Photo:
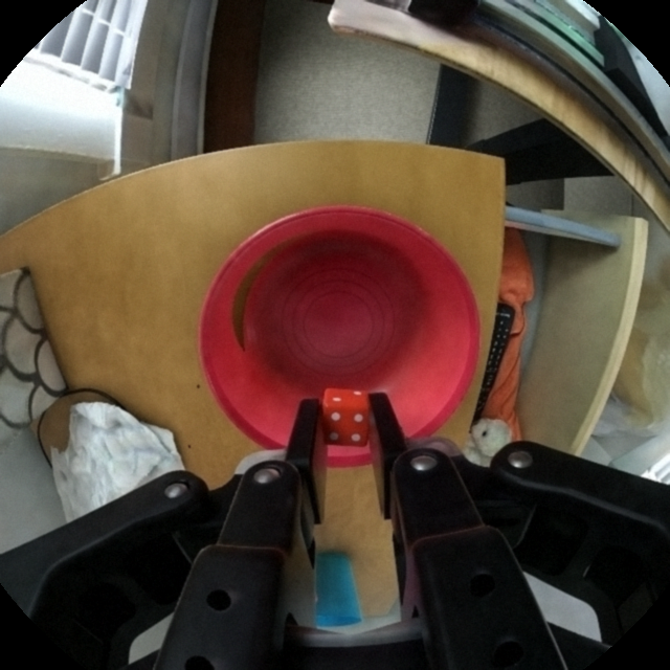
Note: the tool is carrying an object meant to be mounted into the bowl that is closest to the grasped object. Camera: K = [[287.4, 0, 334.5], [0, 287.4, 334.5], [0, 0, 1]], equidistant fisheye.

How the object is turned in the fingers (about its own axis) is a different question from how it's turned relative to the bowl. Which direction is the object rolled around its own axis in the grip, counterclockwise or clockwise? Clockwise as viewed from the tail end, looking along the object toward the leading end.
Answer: clockwise

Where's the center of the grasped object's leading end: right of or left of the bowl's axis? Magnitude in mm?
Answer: left, 1.3 mm

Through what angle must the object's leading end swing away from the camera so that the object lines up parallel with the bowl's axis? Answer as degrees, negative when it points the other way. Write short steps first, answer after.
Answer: Leading end at (345, 408)
10 mm back along its center line: (345, 420)
If it were straight, that would be at (346, 425)
The difference has a component of 5.3 px towards the camera
At about 2.3 px/mm, that's 5.3 / 2.3 = 2.3 mm
Its tail end leans asin(2.3 / 10) = 13° that way, so its leading end points away from the camera
Final answer: -13

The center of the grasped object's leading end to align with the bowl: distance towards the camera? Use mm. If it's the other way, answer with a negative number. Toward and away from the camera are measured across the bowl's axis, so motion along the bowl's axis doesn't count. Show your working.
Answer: Leading end at (345, 408), bowl at (343, 364)
Gap along the axis ≈ 18.0 mm
Pushed straight in, it lands at (342, 382)
Its miss has a component of 17.4 px away from the camera
Scale that way ≈ 2.12 px/mm
Offset = 17.4 / 2.12 = 8.2 mm
Final answer: 8.2
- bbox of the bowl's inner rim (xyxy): [203, 212, 475, 463]
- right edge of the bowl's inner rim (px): (477, 347)
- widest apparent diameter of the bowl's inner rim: 272 px
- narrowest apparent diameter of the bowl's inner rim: 251 px
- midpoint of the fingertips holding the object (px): (346, 422)
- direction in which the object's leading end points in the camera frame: [0.01, -0.15, 0.99]
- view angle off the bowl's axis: 28°
